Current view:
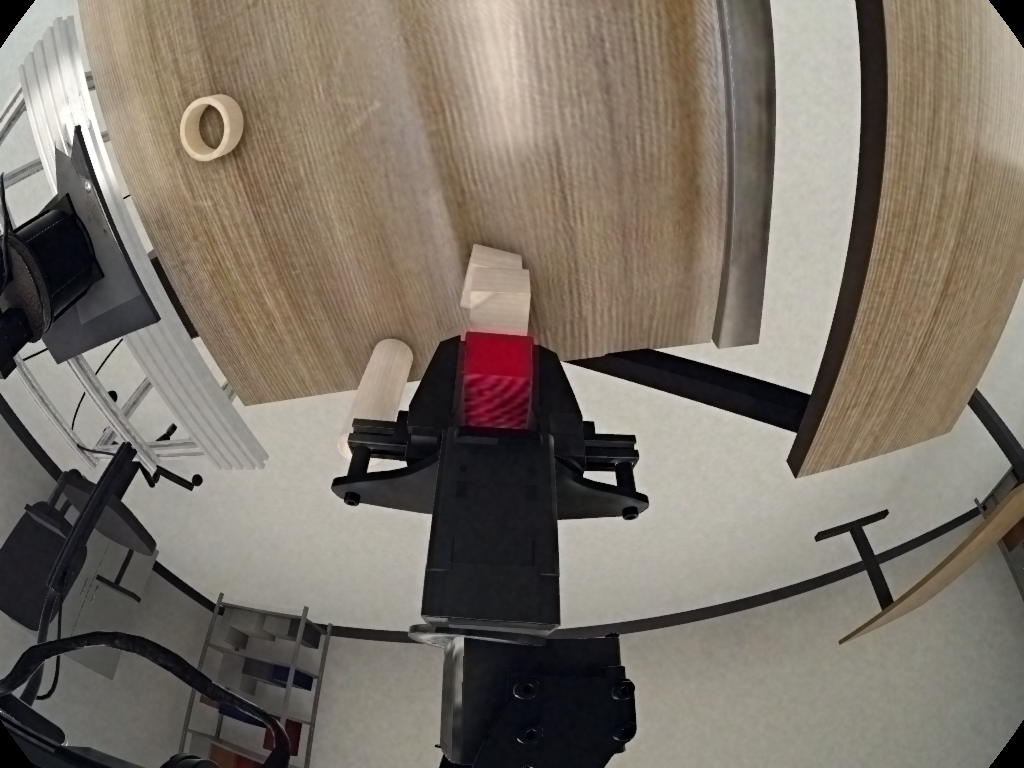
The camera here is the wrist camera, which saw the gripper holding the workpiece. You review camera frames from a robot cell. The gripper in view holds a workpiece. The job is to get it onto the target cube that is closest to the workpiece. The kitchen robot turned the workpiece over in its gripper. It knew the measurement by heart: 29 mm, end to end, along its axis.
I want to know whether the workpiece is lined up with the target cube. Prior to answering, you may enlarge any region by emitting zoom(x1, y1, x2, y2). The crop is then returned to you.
zoom(410, 180, 630, 400)
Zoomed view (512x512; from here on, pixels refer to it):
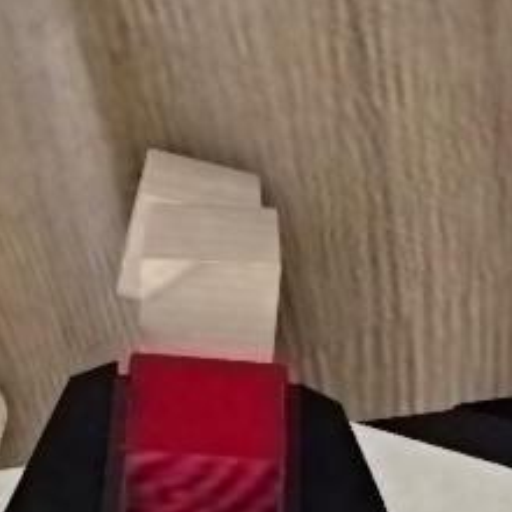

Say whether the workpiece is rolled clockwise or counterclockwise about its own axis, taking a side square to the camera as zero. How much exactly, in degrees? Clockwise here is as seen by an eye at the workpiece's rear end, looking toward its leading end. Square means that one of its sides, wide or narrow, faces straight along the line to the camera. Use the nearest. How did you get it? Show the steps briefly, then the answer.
Across its leading end, its midline runs from (126,418) to (279,430)
Square to the camera, that would run from (126,421) to (279,427)
So it's rolled about 3° clockwise
So: 3 degrees clockwise

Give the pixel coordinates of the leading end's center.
(203,424)

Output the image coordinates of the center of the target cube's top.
(207,321)

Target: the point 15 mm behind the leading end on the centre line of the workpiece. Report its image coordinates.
(201,472)

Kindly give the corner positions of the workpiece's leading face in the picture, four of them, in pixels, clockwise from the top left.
(129,351), (289,363), (270,491), (124,480)

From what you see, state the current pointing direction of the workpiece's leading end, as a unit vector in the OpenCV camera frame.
[-0.01, -0.60, 0.80]

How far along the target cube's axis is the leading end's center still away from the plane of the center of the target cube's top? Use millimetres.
36.8 mm

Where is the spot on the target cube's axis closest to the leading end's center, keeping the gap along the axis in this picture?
(202,424)

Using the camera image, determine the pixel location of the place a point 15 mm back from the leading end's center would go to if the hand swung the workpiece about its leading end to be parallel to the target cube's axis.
(200,476)

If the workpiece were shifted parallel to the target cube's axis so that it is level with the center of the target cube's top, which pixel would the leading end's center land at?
(207,321)

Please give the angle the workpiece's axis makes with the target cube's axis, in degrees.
4
